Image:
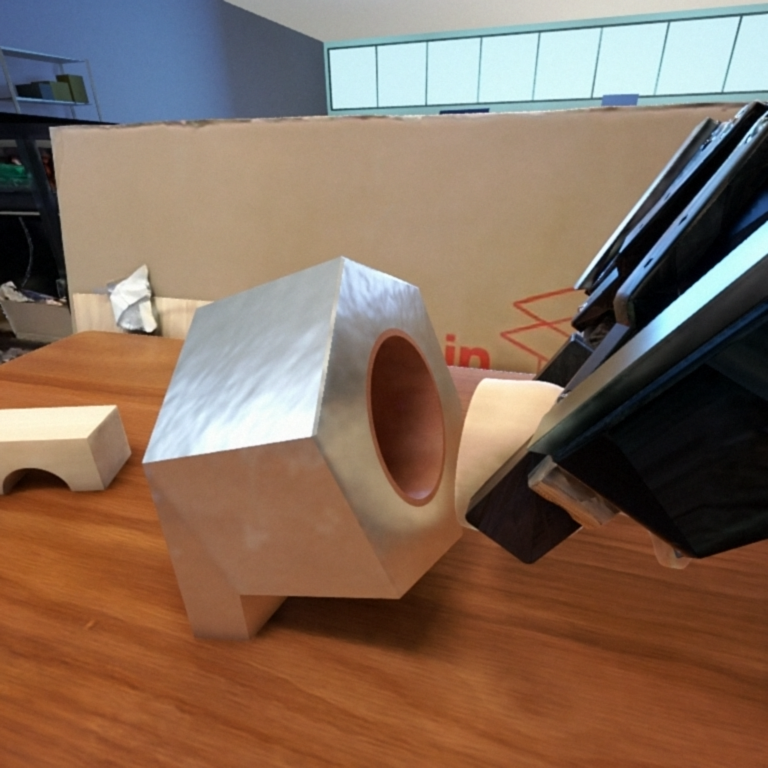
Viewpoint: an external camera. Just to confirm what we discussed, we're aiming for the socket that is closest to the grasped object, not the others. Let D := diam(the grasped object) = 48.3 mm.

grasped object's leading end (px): (475, 451)
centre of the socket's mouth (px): (411, 415)
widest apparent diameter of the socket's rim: 165 px
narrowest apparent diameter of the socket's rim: 68 px
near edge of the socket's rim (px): (372, 416)
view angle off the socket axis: 66°
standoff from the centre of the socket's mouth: 13.1 mm
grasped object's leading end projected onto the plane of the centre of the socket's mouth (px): (436, 455)
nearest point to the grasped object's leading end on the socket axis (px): (452, 408)
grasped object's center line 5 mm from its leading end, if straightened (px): (491, 449)
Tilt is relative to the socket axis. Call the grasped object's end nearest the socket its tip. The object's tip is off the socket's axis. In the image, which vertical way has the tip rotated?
Up
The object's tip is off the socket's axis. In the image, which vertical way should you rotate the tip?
Down
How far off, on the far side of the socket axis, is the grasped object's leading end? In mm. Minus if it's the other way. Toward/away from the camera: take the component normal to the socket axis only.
+15.0
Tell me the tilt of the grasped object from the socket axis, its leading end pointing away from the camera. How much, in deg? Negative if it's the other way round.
-5
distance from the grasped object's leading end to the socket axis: 20.3 mm
